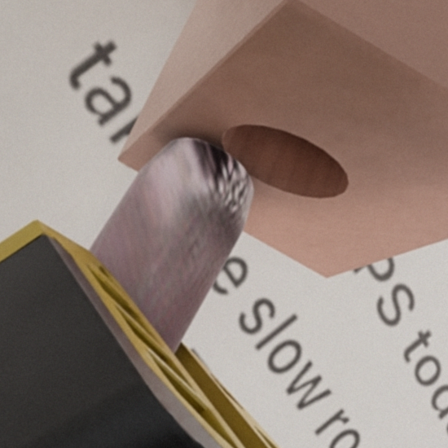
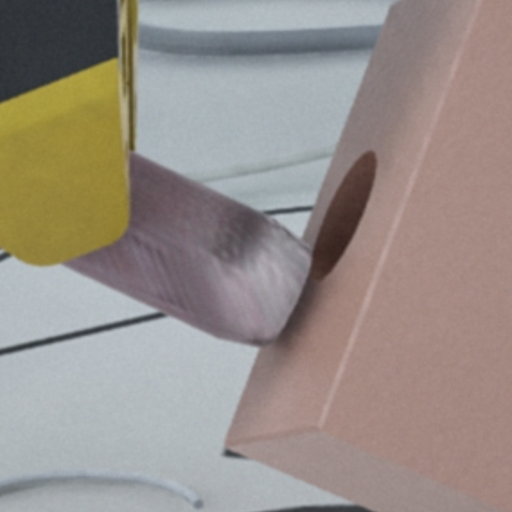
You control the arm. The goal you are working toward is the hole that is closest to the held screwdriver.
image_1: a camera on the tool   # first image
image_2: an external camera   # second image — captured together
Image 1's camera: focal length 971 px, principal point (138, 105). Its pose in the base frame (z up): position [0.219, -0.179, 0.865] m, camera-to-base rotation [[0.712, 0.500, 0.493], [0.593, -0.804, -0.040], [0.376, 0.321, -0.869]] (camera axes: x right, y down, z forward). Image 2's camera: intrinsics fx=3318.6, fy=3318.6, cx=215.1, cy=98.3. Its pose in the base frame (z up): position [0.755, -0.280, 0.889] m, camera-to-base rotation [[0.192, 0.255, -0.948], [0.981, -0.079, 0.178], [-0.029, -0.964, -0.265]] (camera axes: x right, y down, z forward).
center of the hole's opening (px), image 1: (283, 162)
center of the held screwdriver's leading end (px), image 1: (214, 162)
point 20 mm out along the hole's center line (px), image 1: (235, 277)
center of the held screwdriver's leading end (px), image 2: (296, 302)
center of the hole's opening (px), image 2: (343, 216)
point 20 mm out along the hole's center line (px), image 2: (218, 160)
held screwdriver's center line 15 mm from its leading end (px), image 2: (203, 257)
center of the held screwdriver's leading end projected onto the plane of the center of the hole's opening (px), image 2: (297, 302)
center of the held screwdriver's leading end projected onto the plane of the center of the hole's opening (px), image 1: (214, 162)
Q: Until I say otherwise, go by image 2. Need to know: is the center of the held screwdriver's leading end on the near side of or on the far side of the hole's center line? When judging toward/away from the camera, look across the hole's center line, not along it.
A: far side
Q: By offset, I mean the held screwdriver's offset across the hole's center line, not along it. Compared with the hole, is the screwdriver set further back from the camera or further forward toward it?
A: Further back
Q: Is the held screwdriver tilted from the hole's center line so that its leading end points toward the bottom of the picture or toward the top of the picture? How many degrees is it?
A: down, 1°
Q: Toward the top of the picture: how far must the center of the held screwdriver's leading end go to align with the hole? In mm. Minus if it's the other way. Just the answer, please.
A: 14
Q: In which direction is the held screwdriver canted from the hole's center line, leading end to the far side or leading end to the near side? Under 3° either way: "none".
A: near side
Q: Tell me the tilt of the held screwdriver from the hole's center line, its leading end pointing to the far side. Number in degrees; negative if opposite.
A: -7
